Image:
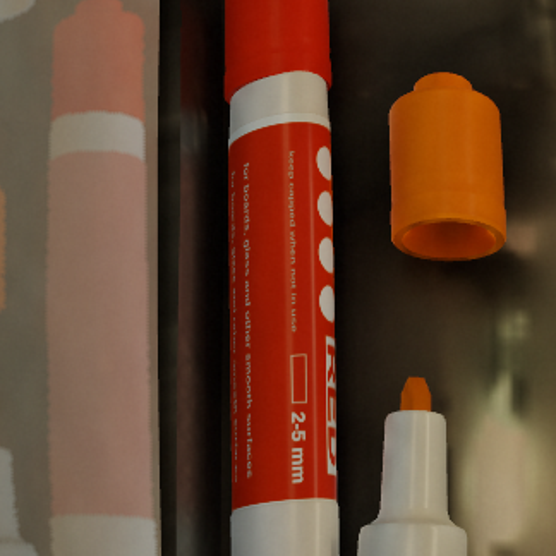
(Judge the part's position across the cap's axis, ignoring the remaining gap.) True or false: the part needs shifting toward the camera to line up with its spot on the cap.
True
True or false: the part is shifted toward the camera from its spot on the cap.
False
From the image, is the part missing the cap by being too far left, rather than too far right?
Yes
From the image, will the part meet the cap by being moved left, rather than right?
No
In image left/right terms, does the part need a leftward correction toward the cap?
No
